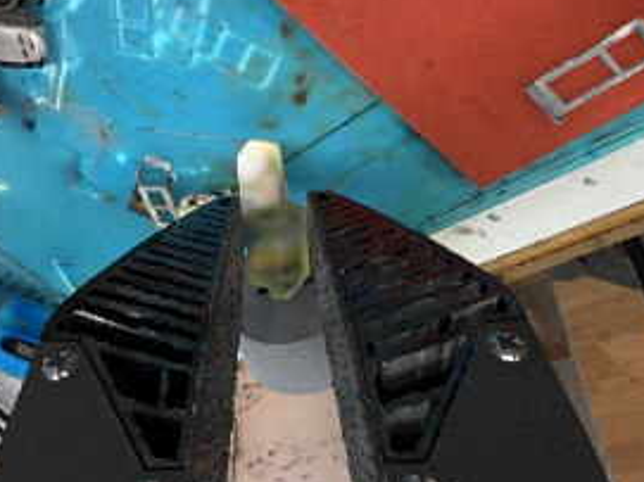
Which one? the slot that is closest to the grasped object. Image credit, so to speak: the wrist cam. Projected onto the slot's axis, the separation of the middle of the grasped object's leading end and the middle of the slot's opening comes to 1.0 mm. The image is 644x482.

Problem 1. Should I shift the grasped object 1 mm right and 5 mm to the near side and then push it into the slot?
Not yet. That move goes the wrong way. Swing the grasped object's back end 5 degrees left and 6 degrees to the near side, pivoting on its leading end. Shift the grasped object 1 mm right and 5 mm to the far side. Then push it straight in.
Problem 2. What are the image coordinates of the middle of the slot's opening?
[286, 285]
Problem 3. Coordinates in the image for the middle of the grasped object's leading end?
[284, 298]
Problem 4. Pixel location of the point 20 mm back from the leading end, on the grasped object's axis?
[270, 234]
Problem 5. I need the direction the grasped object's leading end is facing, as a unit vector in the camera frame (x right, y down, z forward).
[0.20, 0.88, 0.43]
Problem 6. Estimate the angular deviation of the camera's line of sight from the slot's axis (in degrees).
42 degrees
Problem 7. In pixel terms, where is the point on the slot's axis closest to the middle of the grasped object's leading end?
[285, 282]
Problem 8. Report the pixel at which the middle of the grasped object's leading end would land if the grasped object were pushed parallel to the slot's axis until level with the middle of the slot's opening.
[285, 301]
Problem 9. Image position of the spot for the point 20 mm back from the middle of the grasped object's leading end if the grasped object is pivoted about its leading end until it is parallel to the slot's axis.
[265, 242]
